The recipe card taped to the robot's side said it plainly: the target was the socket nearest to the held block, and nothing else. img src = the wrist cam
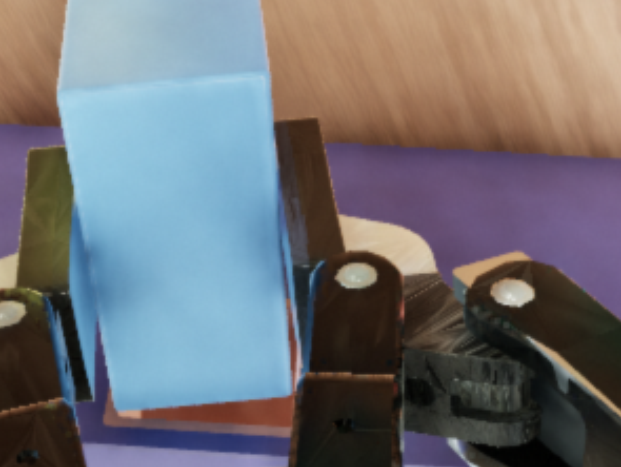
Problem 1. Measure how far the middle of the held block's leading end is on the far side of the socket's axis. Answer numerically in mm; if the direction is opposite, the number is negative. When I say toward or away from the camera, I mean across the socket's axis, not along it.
-0.3
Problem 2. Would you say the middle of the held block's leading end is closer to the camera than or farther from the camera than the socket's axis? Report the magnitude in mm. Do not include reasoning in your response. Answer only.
0.3 mm closer
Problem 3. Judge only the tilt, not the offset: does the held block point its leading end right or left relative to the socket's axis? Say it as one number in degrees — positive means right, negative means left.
6
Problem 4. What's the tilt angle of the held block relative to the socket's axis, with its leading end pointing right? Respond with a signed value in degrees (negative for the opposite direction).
6
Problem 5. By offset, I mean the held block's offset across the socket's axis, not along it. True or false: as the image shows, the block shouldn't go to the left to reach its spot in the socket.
True
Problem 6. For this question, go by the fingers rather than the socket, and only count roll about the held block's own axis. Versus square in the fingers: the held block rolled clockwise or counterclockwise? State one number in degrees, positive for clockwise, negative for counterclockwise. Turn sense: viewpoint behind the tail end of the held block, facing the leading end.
1
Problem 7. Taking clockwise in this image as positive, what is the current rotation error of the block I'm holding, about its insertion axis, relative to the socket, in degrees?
-6°
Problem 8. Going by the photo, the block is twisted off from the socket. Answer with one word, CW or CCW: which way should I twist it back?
CW
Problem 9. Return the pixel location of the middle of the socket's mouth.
(213, 359)
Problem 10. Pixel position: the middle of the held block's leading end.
(201, 344)
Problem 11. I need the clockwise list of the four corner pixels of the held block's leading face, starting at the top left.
(119, 295), (279, 281), (293, 399), (115, 414)
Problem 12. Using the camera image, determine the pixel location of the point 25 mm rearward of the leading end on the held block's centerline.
(186, 227)
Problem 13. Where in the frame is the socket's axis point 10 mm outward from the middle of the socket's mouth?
(214, 314)
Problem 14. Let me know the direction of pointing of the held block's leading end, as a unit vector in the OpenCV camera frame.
[0.09, 0.79, 0.61]
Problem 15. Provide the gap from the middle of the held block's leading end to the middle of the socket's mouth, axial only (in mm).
3.5
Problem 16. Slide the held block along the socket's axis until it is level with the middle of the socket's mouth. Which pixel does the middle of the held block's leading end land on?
(201, 360)
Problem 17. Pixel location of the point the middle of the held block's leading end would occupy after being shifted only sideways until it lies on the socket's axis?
(214, 343)
